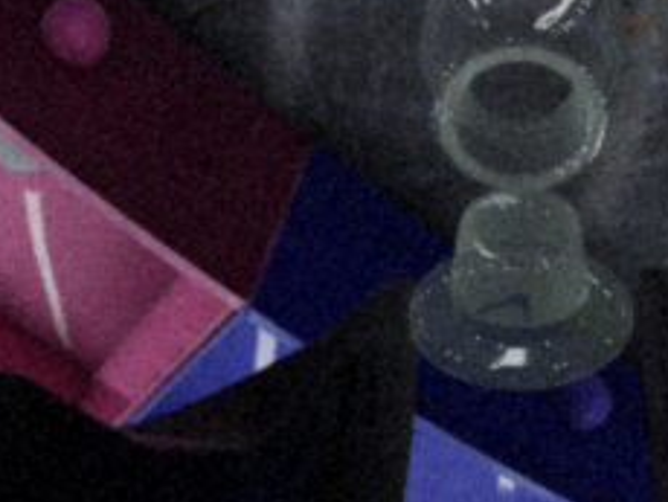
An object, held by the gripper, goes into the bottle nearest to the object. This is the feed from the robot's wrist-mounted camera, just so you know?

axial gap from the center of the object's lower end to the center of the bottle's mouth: 13 mm
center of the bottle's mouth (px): [520, 121]
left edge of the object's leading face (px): [459, 228]

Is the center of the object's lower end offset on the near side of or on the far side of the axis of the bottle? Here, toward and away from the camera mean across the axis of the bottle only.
far side

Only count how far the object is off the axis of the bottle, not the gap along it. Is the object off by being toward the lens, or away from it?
Away from the lens, 15 mm.
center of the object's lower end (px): [519, 228]
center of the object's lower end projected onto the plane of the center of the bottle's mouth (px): [520, 188]

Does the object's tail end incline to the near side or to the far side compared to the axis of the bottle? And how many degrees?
9° to the far side

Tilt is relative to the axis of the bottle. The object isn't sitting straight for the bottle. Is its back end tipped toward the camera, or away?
Away
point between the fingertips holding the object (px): [519, 270]
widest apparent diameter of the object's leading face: 121 px
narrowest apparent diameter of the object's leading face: 83 px
